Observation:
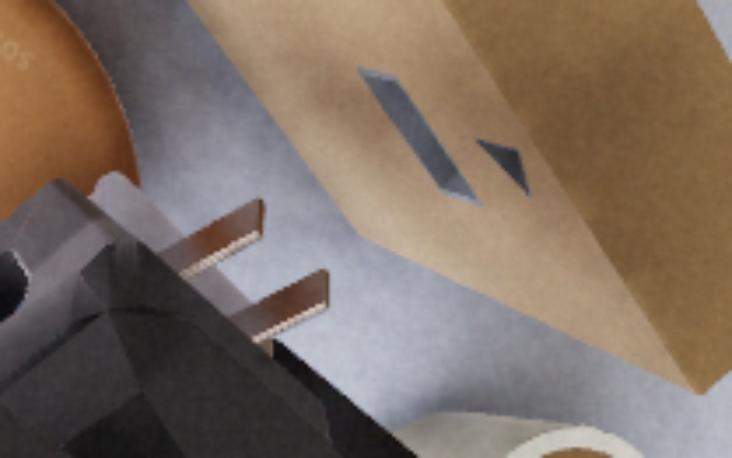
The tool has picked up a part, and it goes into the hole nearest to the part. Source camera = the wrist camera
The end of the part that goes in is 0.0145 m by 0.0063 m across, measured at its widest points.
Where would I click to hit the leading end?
[296, 252]
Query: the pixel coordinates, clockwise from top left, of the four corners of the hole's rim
[361, 74], [397, 82], [478, 201], [439, 187]
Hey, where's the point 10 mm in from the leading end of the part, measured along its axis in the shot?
[226, 289]
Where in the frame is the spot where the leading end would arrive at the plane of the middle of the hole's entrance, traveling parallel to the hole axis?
[423, 140]
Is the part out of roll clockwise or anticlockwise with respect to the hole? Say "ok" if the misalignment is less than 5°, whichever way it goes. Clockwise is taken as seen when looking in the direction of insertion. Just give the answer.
Clockwise
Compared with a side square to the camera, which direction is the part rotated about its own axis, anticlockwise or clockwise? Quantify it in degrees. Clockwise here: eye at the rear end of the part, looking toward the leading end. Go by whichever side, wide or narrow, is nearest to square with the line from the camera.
35.1° clockwise
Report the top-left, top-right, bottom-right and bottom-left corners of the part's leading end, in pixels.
[259, 194], [331, 273], [332, 309], [257, 230]
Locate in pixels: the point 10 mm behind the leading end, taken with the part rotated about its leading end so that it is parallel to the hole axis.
[230, 310]
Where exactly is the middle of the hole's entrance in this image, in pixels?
[419, 137]
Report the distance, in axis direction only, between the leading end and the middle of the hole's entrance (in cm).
1.97
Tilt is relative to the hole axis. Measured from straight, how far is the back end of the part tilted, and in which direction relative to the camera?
32.5°, away from the camera
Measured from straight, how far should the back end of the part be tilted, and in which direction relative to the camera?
32.5°, toward the camera
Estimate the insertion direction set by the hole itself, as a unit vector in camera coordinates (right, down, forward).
[0.75, -0.66, 0.08]
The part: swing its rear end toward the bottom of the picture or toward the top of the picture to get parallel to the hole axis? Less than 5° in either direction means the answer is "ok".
Down
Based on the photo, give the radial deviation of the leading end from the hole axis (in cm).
0.06
